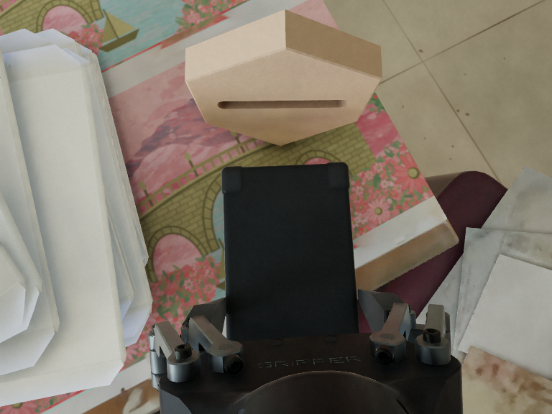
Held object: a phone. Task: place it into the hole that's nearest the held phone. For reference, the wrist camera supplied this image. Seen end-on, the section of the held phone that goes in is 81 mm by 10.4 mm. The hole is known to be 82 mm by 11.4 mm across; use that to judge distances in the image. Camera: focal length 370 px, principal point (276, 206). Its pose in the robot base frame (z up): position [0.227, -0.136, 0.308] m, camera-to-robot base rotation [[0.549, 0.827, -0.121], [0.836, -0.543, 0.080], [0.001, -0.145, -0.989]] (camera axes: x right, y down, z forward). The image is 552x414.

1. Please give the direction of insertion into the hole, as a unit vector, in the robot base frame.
[-0.84, 0.54, 0.00]
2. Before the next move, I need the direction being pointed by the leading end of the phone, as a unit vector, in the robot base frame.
[-0.86, 0.51, -0.01]
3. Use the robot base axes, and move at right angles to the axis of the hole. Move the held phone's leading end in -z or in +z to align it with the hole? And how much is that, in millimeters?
8 mm +z
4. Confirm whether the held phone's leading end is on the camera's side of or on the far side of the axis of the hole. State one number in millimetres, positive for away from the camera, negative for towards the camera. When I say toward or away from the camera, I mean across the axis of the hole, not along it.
8
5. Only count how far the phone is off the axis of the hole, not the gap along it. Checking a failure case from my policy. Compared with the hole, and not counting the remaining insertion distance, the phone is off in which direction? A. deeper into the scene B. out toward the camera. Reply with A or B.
A
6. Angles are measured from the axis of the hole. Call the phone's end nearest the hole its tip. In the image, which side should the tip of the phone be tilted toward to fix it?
Right
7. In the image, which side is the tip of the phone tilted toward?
Left
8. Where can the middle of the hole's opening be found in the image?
(282, 104)
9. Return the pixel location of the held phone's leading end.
(284, 164)
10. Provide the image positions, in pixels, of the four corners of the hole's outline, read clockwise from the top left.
(216, 101), (349, 99), (345, 107), (218, 109)
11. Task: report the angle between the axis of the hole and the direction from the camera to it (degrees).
66
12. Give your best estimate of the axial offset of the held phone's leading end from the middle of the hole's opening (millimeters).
37
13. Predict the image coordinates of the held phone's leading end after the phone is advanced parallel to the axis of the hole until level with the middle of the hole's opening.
(283, 109)
